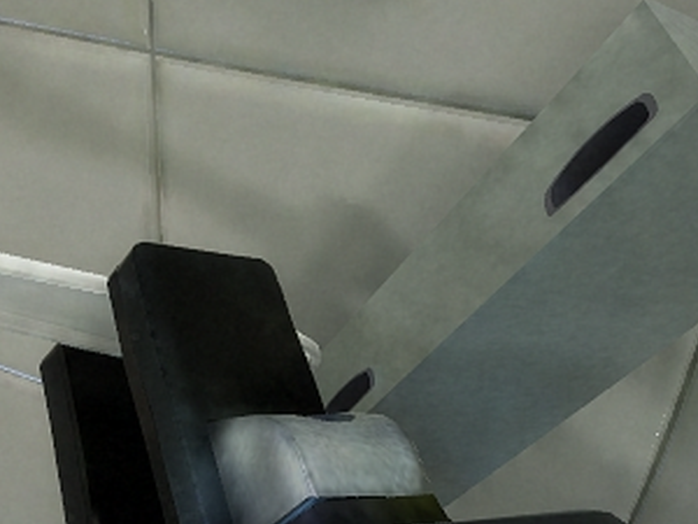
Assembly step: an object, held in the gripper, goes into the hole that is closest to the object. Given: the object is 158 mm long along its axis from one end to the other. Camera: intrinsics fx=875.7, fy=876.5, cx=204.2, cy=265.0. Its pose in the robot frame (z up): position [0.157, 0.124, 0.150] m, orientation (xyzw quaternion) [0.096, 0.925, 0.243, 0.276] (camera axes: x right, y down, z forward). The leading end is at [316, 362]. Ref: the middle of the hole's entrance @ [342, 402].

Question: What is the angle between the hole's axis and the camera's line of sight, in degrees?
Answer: 58°
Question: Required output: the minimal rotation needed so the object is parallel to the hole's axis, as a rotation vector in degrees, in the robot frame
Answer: [1, 5, 5]
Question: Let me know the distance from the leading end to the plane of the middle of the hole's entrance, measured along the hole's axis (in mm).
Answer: 9 mm
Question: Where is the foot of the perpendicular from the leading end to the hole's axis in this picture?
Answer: [292, 392]
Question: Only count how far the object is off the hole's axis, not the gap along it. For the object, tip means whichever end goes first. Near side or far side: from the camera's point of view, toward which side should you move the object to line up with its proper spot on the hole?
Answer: Far side
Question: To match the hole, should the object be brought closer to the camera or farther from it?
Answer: Farther
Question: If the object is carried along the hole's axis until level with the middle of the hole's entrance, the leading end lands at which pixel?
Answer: [367, 373]
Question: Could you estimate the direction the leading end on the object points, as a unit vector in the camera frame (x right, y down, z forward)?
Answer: [0.85, 0.23, 0.48]
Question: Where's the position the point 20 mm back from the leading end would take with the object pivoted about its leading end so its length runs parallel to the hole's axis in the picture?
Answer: [189, 335]
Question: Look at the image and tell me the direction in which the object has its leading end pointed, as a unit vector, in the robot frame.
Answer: [-0.43, 0.65, -0.63]
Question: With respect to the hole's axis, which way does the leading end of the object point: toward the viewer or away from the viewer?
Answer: away
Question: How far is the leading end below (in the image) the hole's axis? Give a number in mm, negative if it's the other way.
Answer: -5
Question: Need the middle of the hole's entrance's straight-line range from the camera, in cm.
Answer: 13.7 cm
